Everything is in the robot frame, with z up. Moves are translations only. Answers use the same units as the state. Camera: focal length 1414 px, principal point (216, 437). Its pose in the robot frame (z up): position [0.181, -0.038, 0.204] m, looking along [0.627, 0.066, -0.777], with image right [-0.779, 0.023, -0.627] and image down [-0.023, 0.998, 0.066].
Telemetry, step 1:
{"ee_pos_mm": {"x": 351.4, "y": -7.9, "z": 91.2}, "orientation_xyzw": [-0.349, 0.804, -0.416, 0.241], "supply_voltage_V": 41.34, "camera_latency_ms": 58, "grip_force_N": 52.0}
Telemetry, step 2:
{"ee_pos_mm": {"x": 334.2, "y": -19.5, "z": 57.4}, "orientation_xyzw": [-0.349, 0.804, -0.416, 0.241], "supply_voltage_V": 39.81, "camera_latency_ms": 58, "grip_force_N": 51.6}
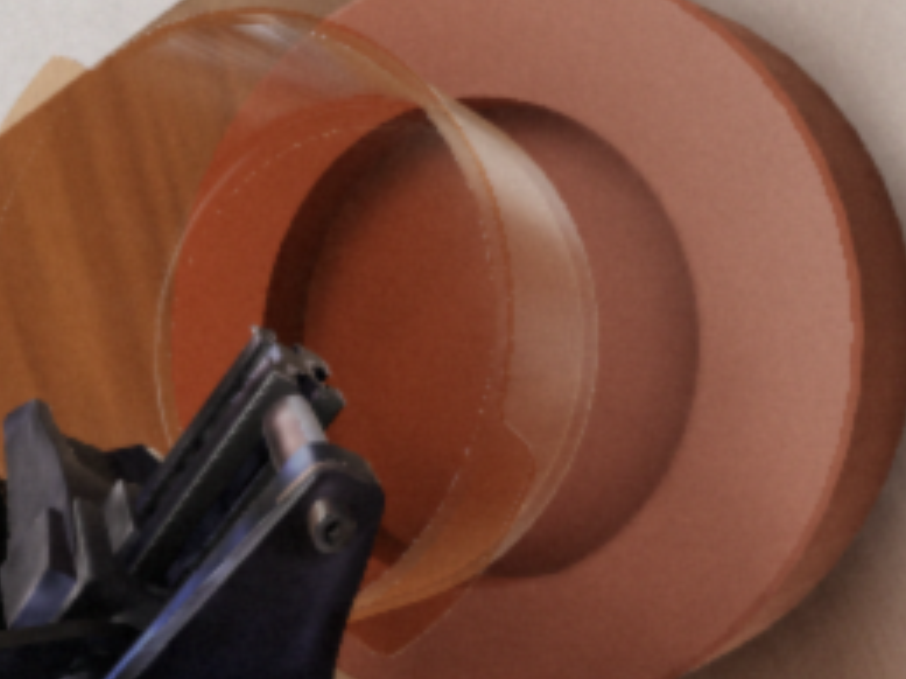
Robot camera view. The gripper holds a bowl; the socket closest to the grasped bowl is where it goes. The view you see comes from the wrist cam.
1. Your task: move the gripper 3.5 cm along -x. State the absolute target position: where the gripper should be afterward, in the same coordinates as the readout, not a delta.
{"x": 299.2, "y": -19.5, "z": 57.4}

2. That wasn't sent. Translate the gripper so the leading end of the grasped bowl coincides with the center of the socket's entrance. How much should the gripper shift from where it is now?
{"x": -0.5, "y": -0.2, "z": -32.0}
